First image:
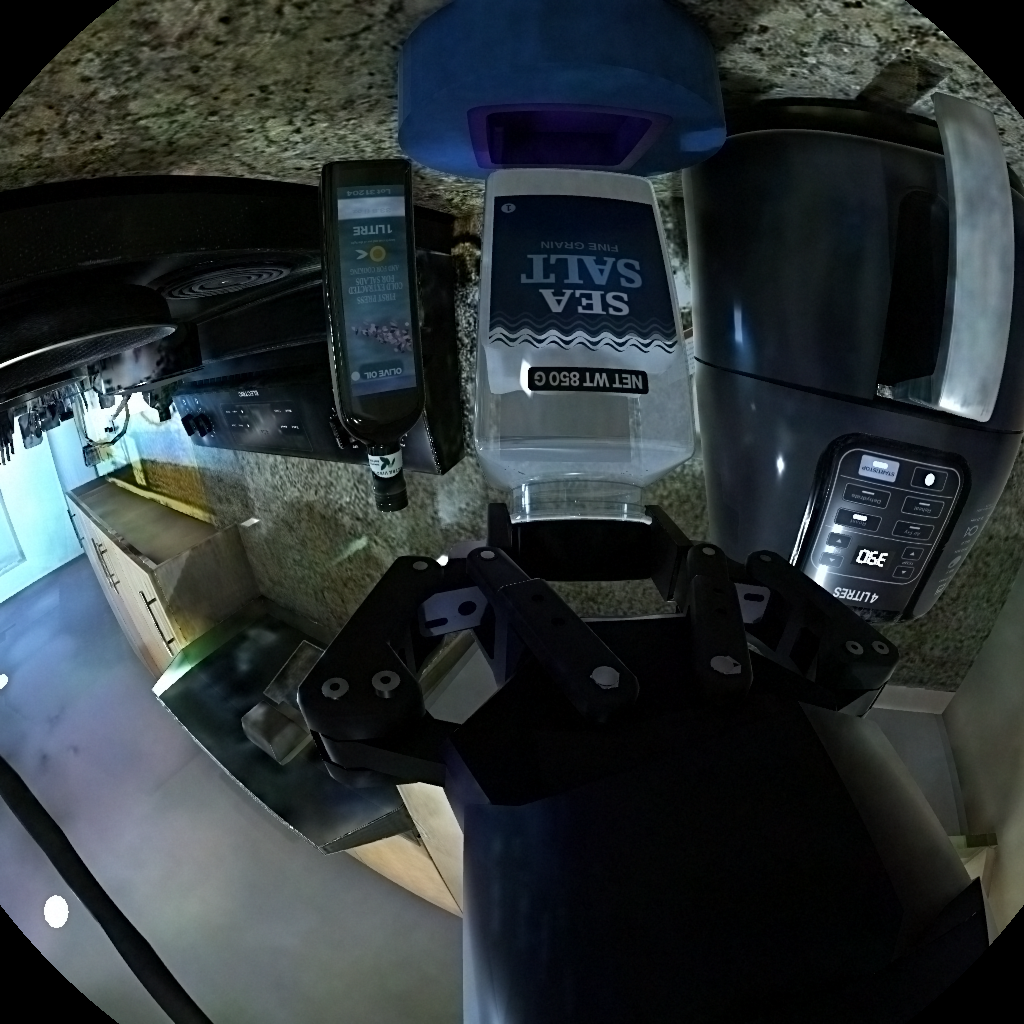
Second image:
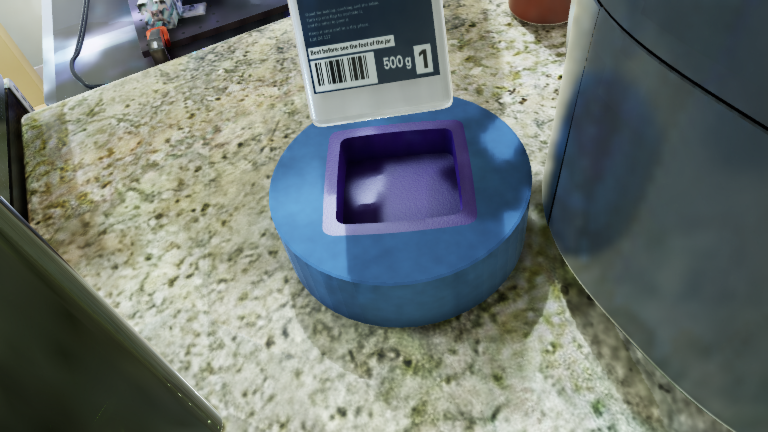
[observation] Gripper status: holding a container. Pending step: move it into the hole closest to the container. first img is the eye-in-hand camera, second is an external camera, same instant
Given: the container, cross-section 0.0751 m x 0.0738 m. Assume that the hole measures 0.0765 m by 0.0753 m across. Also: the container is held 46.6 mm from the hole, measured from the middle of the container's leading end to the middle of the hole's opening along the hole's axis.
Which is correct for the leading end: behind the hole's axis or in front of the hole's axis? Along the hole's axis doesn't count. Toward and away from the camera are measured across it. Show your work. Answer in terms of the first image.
The first image: leading end at (564, 220), hole at (562, 141)
The second image: leading end at (385, 109), hole at (397, 173)
Let g be the gap along the axis, d the offset away from the first image's camera, and s the offset to the right in the first image
s ≈ -1.0 mm
In the first image it looks 41.1 mm out along the axis: 0.92 g + 0.38 d = 41.1
In the second image it looks 36.2 mm out along the axis: 0.7 g - 0.72 d + 0.04 s = 36.2
Solving: g = 46.7 mm, d = -4.9 mm
Answer: in front
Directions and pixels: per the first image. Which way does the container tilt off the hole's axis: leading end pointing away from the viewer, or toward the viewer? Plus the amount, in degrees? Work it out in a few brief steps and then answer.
If it were straight, the container would be seen about 78° from end-on
It's seen about 46° from end-on
Its tail end leans 78 - 46 = 32° toward the viewer, so its leading end points away from the viewer
Answer: away, 32 deg
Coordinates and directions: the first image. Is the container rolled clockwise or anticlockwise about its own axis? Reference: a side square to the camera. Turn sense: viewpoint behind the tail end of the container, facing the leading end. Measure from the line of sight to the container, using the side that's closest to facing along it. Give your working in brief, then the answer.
Across its leading end, its midline runs from (491, 220) to (636, 226)
Square to the camera, that would run from (492, 226) to (637, 220)
So it's rolled about 7° clockwise
Answer: clockwise
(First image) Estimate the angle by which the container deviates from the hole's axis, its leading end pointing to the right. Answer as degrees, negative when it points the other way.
-1
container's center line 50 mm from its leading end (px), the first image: (570, 300)
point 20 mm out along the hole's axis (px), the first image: (564, 175)
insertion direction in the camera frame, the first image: [-0.04, -0.91, -0.42]
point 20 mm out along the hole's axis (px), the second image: (393, 149)
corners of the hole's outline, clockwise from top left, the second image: (339, 137), (452, 126), (464, 215), (334, 226)
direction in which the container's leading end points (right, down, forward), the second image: [0.15, 0.94, 0.31]
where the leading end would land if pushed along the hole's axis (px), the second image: (394, 167)
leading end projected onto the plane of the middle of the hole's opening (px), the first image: (560, 137)
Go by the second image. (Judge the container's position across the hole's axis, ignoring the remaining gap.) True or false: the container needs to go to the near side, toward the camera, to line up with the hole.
True
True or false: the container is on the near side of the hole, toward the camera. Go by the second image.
False
